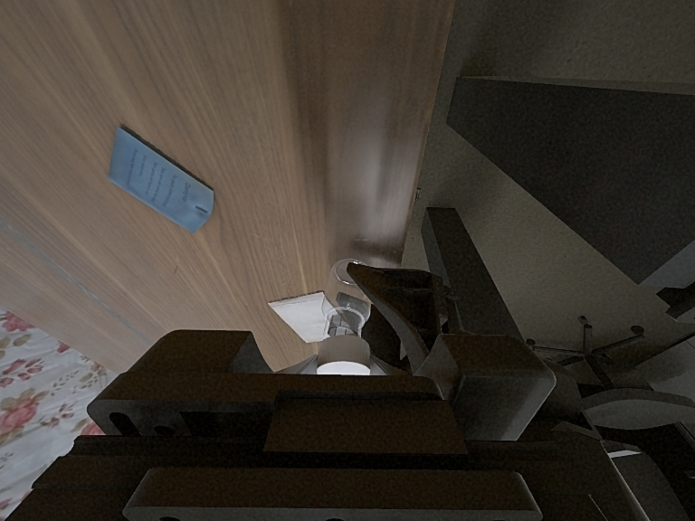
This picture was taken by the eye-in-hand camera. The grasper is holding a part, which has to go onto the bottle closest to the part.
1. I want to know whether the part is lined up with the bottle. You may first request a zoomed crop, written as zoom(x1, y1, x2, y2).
zoom(280, 270, 390, 380)
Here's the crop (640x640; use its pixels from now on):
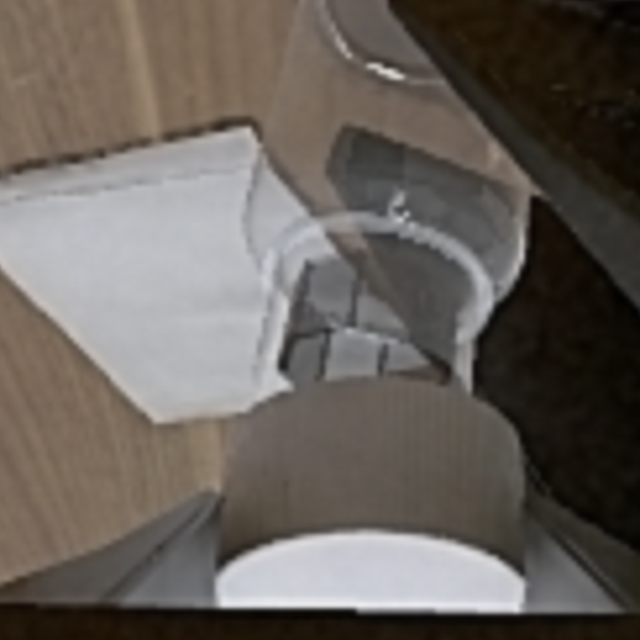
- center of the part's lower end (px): [373, 452]
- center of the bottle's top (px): [362, 373]
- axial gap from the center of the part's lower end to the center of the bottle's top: 20 mm
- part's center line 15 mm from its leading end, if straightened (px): [355, 576]
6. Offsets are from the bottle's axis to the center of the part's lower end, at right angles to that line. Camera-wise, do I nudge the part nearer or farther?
farther
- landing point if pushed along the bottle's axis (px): [393, 310]
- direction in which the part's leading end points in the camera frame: [0.01, -0.66, 0.75]
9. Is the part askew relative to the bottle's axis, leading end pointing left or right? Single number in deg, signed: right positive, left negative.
-7
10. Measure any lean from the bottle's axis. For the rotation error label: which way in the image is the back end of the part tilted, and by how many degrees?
Right, 7°
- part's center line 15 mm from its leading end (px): [370, 577]
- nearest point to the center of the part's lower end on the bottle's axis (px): [340, 511]
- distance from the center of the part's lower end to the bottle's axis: 18 mm
